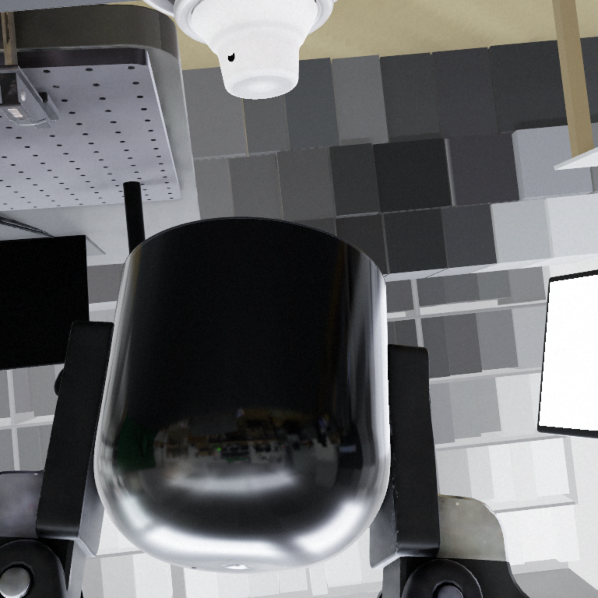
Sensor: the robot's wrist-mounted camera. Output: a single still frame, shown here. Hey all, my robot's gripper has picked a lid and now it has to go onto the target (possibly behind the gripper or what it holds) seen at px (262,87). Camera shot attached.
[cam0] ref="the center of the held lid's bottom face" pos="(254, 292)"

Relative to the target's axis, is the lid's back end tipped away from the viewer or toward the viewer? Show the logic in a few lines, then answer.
If it were straight, the lid would be seen about 86° from end-on
It's seen about 61° from end-on
Its back end leans 86 - 61 = 25° toward the viewer, so its leading end points away from the viewer
Answer: Toward
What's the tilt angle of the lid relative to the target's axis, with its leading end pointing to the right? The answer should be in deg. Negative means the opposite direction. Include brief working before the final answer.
Leading end at (254, 292)
50 mm back along its center line: (238, 551)
If it were straight, that would be at (279, 542)
The difference has a component of 36.3 px to the left
At about 5.48 px/mm, that's 36.3 / 5.48 = 6.6 mm
Its back end leans asin(6.6 / 50) = 8° that way, so its leading end points to the right
Answer: 8
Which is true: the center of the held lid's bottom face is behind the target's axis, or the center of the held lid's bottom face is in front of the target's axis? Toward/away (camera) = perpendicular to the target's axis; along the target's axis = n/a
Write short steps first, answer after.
Leading end at (254, 292), target at (262, 87)
Gap along the axis ≈ 41.2 mm
Pushed straight on, it lands at (235, 93)
Its miss has a component of 3.6 px away from the viewer
Scale that way ≈ 1.75 px/mm
Offset = 3.6 / 1.75 = 2.1 mm
Answer: Behind
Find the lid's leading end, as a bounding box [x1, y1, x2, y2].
[121, 215, 386, 347]
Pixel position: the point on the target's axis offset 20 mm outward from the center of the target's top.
(271, 184)
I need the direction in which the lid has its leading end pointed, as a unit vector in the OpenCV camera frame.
[0.03, -0.87, 0.48]
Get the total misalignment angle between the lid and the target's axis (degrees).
27
